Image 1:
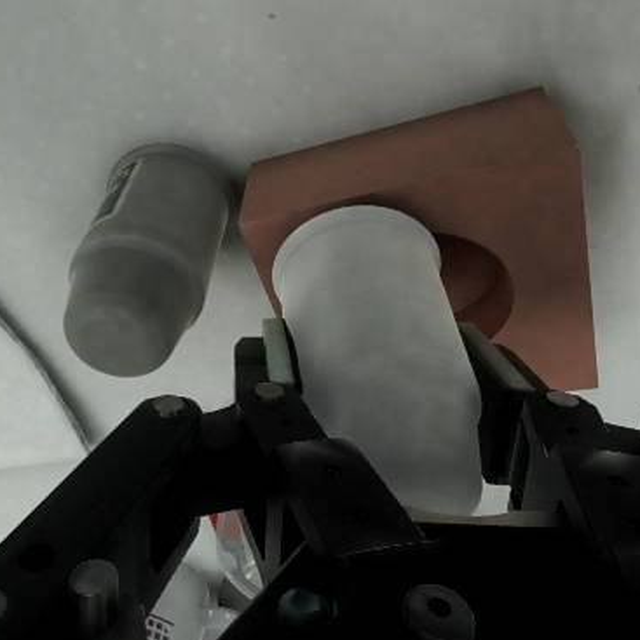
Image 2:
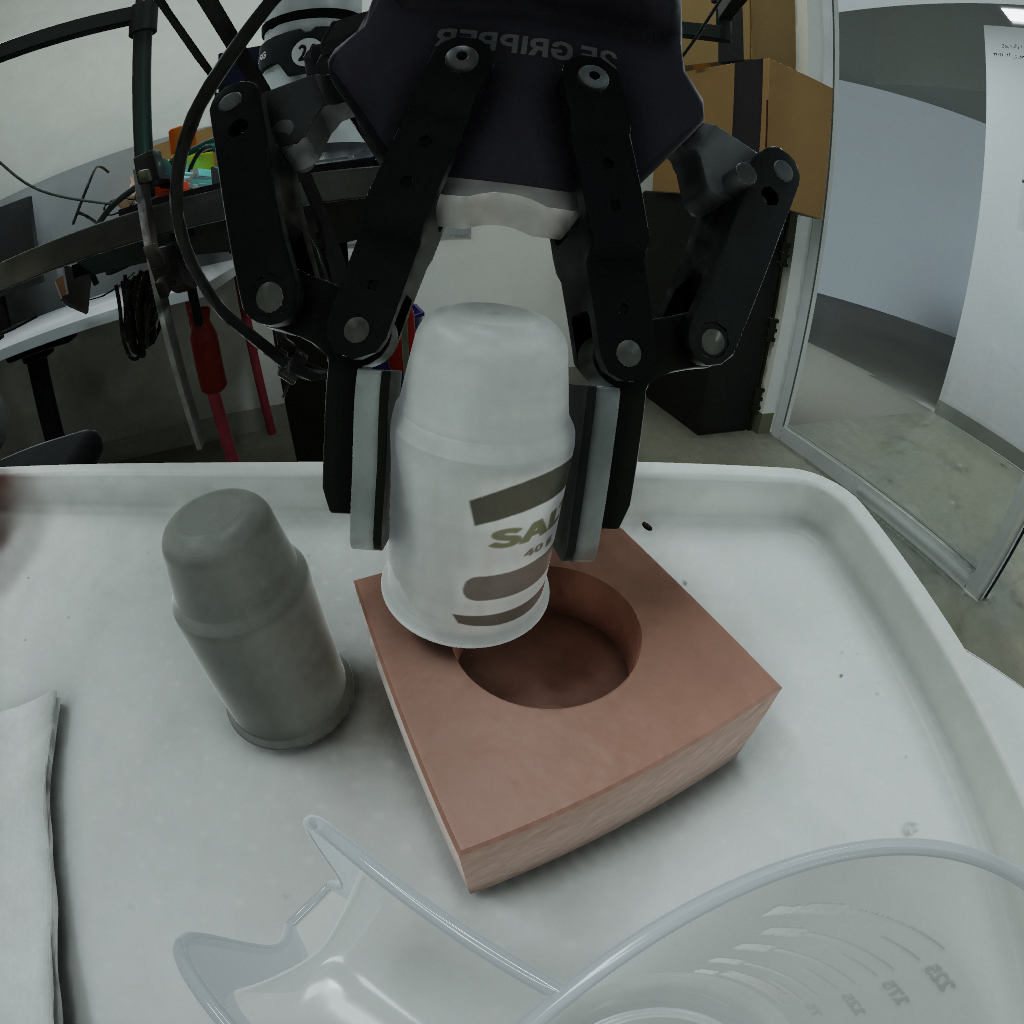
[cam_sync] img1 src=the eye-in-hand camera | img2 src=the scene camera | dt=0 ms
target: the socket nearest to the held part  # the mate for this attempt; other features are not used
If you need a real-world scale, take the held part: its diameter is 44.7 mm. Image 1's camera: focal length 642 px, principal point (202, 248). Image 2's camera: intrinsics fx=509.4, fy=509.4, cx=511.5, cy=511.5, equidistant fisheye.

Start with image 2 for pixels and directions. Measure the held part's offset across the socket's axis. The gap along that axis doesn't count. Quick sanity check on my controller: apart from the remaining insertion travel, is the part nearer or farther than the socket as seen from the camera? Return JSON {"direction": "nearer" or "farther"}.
{"direction": "farther"}
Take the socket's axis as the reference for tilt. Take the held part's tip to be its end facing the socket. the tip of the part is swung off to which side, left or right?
left
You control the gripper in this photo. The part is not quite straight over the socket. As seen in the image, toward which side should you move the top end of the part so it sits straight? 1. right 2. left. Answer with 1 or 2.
2
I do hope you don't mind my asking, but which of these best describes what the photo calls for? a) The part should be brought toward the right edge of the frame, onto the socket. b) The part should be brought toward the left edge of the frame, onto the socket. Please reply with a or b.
a
